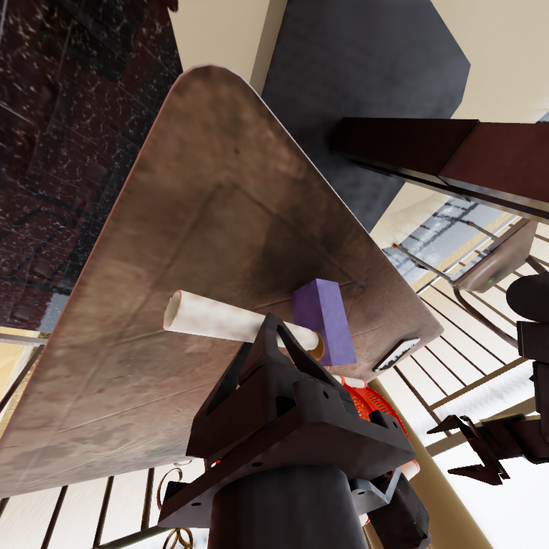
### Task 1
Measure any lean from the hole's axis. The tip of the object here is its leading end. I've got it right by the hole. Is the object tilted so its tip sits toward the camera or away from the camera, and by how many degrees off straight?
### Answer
Tip away from the camera, 16°
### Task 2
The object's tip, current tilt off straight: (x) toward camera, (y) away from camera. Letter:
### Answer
y
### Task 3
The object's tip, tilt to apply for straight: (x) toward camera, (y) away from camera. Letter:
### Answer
x
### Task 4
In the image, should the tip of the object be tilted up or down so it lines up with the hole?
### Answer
up
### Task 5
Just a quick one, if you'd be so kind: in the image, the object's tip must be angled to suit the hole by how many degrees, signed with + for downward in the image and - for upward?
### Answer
-7°
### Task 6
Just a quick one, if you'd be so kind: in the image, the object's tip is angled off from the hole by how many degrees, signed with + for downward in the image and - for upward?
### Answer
+7°
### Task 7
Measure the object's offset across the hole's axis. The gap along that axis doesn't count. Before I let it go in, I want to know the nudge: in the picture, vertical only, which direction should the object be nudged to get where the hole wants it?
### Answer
Down
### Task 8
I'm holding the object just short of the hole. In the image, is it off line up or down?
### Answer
up
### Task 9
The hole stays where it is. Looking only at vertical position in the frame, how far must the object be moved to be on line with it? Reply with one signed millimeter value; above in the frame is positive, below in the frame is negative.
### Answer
-5.1 mm
